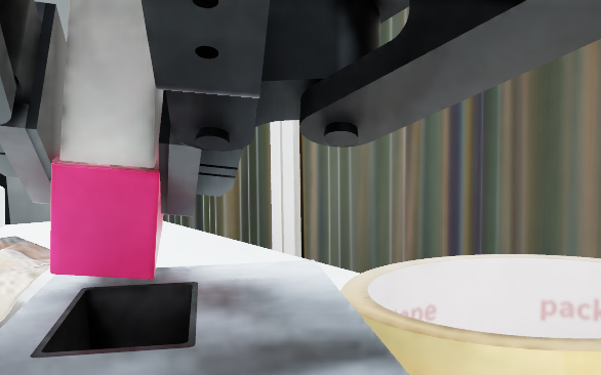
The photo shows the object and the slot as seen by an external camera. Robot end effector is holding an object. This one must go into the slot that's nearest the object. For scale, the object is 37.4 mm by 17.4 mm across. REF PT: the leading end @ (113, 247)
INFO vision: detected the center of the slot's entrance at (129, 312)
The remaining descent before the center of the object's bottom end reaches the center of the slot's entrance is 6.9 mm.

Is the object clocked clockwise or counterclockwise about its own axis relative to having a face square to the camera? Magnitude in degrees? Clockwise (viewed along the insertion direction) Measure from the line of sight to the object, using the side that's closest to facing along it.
Clockwise, 5 deg
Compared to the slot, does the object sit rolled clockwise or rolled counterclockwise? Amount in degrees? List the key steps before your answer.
Across its leading end, its midline runs from (66, 244) to (158, 249)
Matched to the slot, that would run from (67, 244) to (158, 250)
So it's rolled about 1° counterclockwise
So: Counterclockwise, 1 deg
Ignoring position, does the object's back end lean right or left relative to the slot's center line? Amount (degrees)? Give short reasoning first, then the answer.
Leading end at (113, 247)
30 mm back along its center line: (119, 93)
If it were straight, that would be at (102, 92)
The difference has a component of 16.4 px right
At about 5.54 px/mm, that's 16.4 / 5.54 = 3.0 mm
Its back end leans asin(3.0 / 30) = 6° that way, so its leading end points left
So: Right, 6 deg
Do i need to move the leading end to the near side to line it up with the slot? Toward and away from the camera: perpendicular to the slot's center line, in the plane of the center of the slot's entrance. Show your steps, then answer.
Leading end at (113, 247), slot at (129, 312)
Gap along the axis ≈ 6.9 mm
Pushed straight in, it lands at (115, 281)
Its miss has a component of 31.7 px to the far side
Scale that way ≈ 1.2 px/mm
Offset = 31.7 / 1.2 = 26.4 mm
So: Yes
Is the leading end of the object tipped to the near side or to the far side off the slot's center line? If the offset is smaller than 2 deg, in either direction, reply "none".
Far side
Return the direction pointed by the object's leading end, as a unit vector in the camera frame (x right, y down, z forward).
[-0.12, 0.96, 0.26]
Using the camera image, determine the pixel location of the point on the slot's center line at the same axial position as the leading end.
(126, 271)
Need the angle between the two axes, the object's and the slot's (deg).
10 deg
